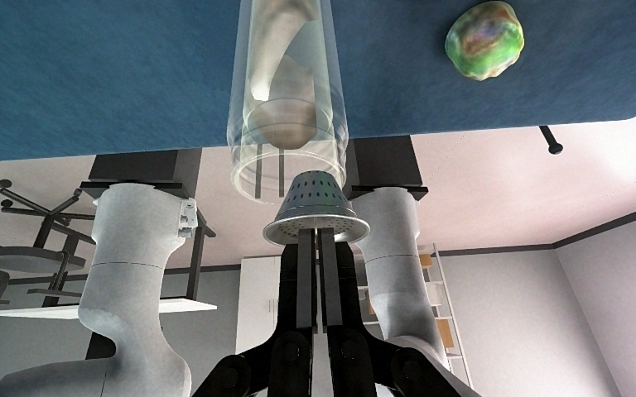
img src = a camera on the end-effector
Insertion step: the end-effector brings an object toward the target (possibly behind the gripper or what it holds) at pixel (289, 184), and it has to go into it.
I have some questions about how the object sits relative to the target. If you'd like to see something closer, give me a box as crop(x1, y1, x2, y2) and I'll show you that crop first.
crop(200, 30, 480, 310)
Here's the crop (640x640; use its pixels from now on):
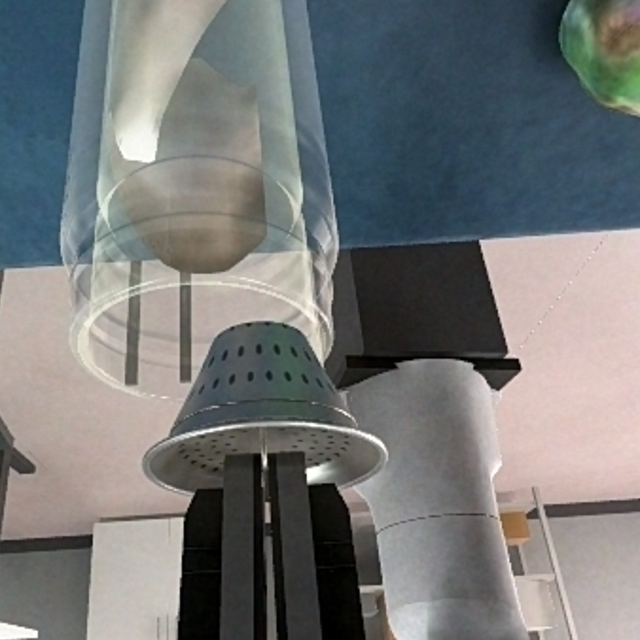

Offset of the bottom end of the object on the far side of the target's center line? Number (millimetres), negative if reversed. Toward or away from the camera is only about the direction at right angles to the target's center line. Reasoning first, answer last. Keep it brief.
Leading end at x=259, y=346, target at x=204, y=353
Gap along the axis ≈ 0.4 mm
Pushed straight in, it lands at x=259, y=344
Its miss has a component of 6.9 px toward the camera
Scale that way ≈ 2.33 px/mm
Offset = 6.9 / 2.33 = 3.0 mm
=> -3.0
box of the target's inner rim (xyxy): [84, 287, 319, 401]
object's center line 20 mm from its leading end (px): x=263, y=434
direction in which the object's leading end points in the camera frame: [-0.05, -0.90, 0.44]
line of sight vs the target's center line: 61°
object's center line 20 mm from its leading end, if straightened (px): x=265, y=434
